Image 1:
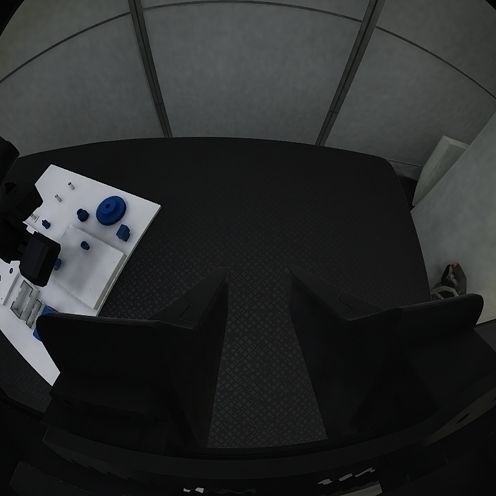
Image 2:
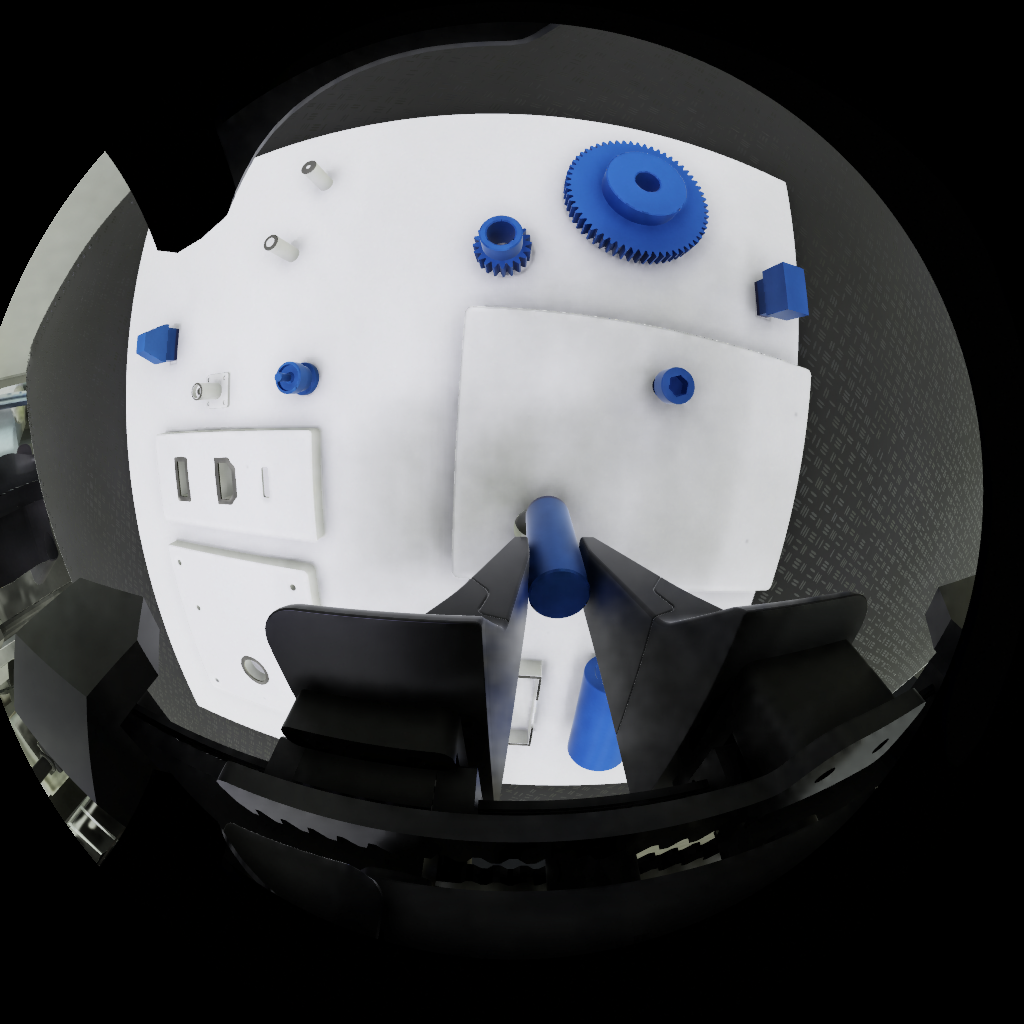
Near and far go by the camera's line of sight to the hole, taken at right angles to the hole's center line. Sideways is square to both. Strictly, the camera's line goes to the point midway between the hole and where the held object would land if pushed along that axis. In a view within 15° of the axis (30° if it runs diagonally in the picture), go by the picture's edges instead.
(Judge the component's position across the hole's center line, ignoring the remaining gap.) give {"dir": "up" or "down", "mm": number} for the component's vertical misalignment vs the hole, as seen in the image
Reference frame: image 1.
{"dir": "up", "mm": 7}

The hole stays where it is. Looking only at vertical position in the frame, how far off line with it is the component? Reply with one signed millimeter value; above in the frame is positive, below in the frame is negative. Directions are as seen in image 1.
+7 mm

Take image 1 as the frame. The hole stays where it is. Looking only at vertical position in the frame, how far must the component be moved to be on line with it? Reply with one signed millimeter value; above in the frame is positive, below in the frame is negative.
-7 mm

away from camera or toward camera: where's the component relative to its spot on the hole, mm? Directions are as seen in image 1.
toward camera, 4 mm

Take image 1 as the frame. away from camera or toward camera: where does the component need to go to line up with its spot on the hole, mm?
away from camera, 4 mm

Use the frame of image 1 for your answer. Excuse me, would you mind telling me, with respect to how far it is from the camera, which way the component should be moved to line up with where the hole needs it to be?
Farther from the camera

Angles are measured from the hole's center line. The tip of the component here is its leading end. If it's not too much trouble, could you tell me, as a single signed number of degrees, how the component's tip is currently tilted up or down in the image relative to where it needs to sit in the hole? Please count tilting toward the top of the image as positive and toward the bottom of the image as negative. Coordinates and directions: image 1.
+8°
